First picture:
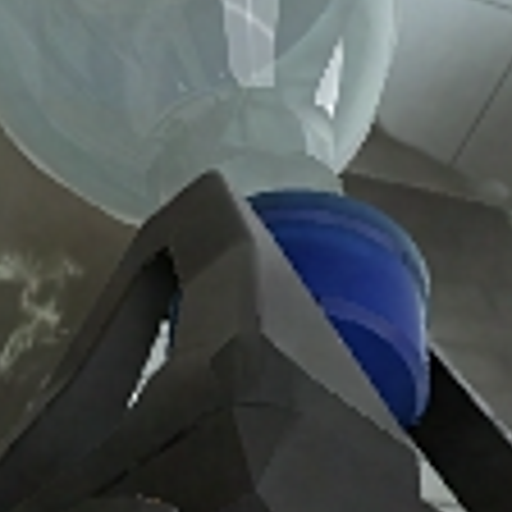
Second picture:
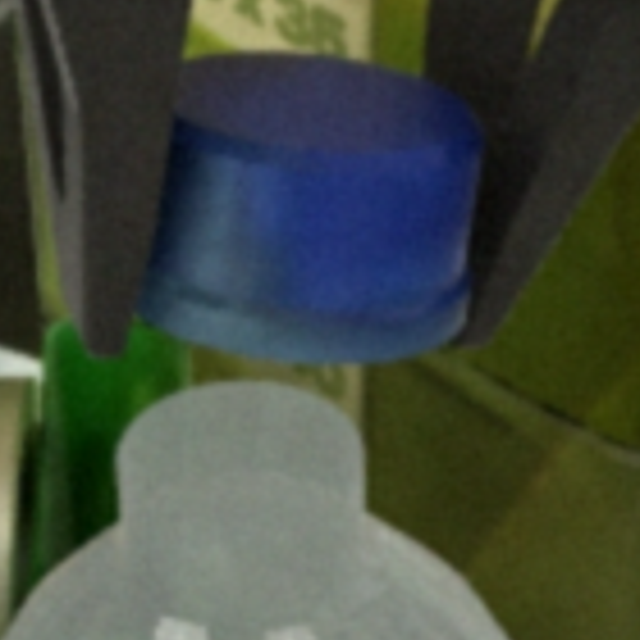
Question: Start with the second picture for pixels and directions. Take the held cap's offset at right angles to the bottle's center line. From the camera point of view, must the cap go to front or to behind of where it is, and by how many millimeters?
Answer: To behind, 3 mm
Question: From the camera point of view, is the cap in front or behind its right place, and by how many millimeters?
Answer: In front, 3 mm
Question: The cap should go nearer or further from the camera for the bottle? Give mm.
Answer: Further, 3 mm.
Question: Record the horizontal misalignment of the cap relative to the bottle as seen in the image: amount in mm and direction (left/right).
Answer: 5 mm right
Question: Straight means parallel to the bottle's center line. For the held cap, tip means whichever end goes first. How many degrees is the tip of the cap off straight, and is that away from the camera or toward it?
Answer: 13°, toward the camera
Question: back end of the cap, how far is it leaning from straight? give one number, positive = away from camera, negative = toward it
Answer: +13°
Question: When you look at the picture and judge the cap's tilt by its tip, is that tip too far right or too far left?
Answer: The tip is too far left.
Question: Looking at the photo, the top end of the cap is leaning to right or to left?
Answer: right
